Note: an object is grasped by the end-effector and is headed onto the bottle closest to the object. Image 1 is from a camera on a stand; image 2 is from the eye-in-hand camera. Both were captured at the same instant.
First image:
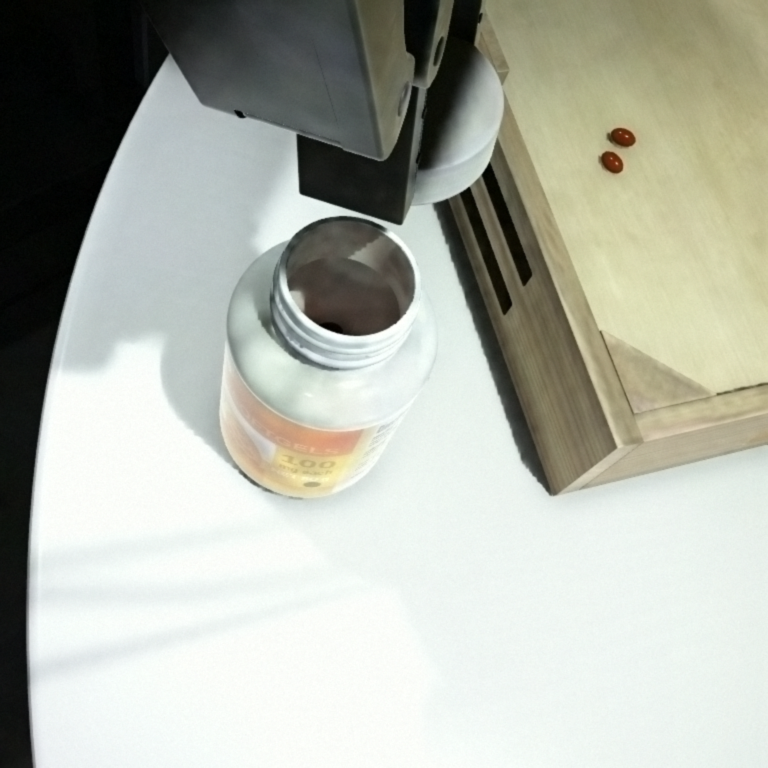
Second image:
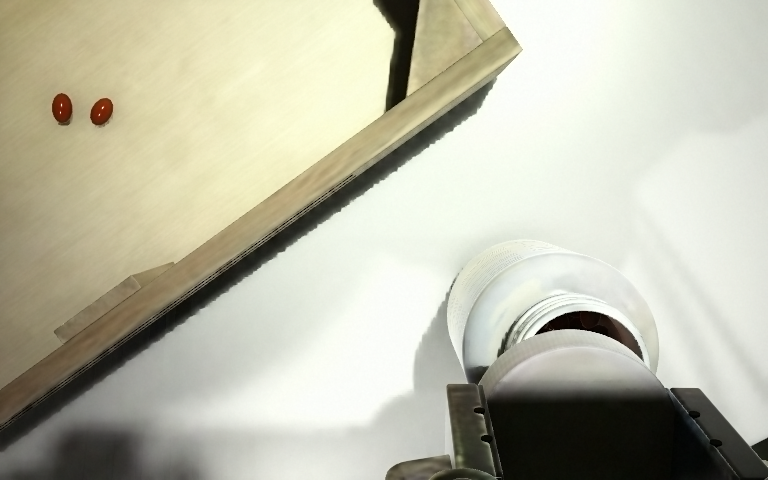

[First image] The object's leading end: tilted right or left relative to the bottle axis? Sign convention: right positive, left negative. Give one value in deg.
5
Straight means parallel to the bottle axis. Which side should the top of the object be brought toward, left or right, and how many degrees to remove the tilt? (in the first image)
Right, 5°
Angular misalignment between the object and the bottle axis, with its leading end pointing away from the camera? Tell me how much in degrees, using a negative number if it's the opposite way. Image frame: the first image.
-1
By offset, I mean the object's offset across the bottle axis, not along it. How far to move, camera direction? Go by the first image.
13.1 mm toward the camera.
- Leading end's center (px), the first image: (397, 127)
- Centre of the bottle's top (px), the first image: (351, 276)
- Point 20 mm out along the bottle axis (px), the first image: (366, 231)
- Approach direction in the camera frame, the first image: [-0.20, 0.39, 0.90]
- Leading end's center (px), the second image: (566, 423)
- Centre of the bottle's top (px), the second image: (583, 371)
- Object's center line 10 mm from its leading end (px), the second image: (577, 443)
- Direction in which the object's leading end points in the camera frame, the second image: [0.01, -0.16, 0.99]
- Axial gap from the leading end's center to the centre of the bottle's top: 39.7 mm
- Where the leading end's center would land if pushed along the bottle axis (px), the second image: (531, 378)
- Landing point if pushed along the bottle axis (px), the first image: (363, 232)
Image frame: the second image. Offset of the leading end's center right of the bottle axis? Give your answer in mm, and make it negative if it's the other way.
-13.0
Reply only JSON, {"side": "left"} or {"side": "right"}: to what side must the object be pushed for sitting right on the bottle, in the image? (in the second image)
{"side": "right"}
